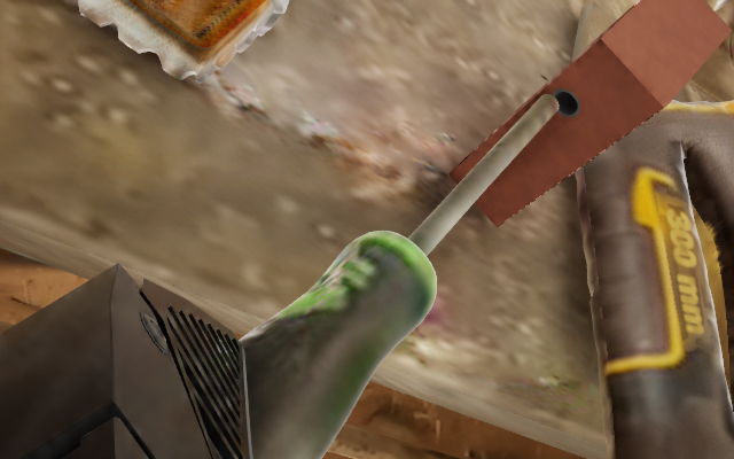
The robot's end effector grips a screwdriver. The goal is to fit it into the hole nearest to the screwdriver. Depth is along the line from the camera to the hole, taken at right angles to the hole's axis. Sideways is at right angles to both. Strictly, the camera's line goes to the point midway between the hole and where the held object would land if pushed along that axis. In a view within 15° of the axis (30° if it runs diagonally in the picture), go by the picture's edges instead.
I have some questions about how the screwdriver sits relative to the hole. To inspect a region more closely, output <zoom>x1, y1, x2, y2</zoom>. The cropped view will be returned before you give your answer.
<zoom>490, 60, 610, 180</zoom>
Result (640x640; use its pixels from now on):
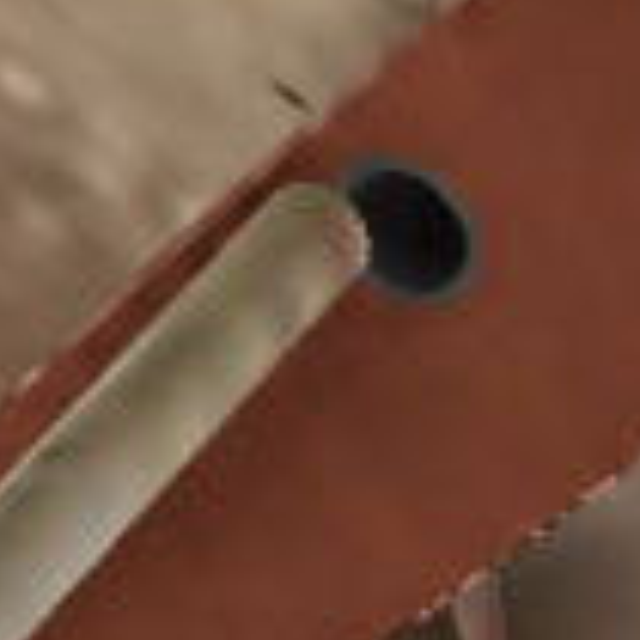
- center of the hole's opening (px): (405, 231)
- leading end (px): (323, 226)
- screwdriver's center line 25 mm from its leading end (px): (67, 484)
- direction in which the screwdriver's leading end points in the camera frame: [0.60, -0.56, 0.58]
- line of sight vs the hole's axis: 40°
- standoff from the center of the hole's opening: 0.17 cm
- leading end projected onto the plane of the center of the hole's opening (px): (340, 210)
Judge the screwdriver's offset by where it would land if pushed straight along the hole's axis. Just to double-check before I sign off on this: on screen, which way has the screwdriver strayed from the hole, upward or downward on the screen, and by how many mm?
Upward, 3.0 mm
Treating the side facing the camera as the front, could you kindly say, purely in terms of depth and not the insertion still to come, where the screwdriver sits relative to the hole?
Behind it
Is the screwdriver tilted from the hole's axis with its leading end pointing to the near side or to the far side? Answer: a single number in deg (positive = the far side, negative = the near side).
1
